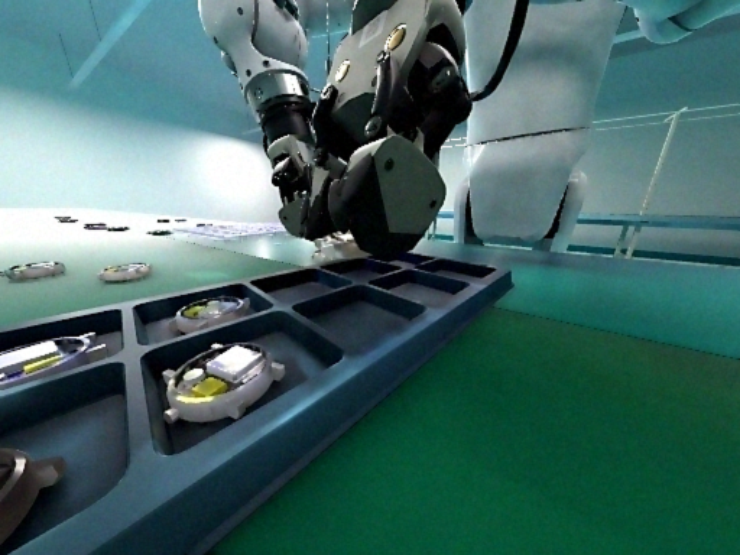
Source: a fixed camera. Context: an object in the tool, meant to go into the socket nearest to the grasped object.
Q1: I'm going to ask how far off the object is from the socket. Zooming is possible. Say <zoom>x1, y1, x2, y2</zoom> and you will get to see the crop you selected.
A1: <zoom>270, 180, 500, 410</zoom>
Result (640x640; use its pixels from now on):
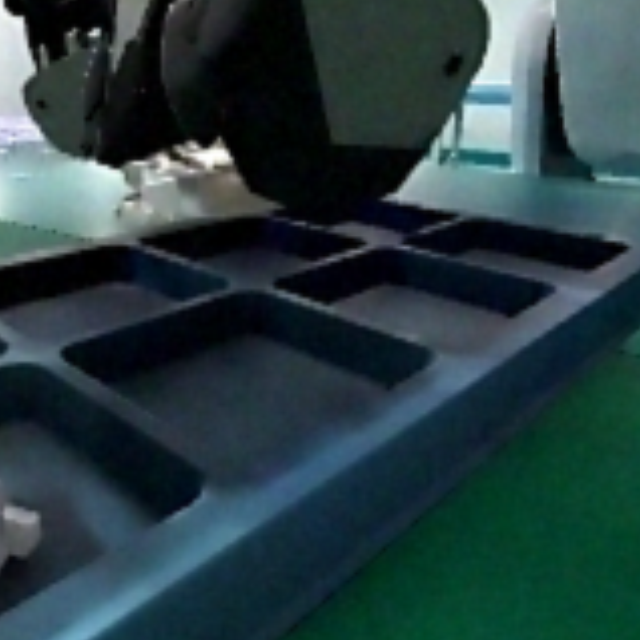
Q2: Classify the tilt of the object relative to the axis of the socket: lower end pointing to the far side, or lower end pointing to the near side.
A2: far side
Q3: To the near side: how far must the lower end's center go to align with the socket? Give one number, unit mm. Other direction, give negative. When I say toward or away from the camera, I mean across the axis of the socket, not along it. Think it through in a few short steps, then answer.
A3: Lower end at [233, 194], socket at [249, 352]
Gap along the axis ≈ 33.8 mm
Pushed straight in, it lands at [233, 334]
Its miss has a component of 18.1 px to the far side
Scale that way ≈ 1.78 px/mm
Offset = 18.1 / 1.78 = 10.2 mm
So: +10.2
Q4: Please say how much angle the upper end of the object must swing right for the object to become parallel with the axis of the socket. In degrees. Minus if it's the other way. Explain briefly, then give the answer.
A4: Lower end at [233, 194]
10 mm back along its center line: [227, 149]
If it were straight, that would be at [232, 148]
The difference has a component of 5.4 px left
At about 4.63 px/mm, that's 5.4 / 4.63 = 1.2 mm
Its upper end leans asin(1.2 / 10) = 7° that way, so its lower end points right
So: +7
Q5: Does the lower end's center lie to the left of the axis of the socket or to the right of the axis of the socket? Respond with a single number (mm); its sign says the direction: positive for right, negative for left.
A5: -3.5
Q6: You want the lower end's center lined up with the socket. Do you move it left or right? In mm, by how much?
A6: right, 3.5 mm
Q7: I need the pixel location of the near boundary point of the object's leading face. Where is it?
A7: [233, 219]
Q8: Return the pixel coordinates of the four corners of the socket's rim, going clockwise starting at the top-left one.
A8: [50, 351], [251, 288], [446, 354], [245, 470]
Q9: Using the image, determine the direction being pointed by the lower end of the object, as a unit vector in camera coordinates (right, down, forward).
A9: [0.10, 0.92, 0.39]
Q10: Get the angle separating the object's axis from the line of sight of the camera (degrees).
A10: 74°
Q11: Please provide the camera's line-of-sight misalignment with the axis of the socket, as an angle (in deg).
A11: 65°
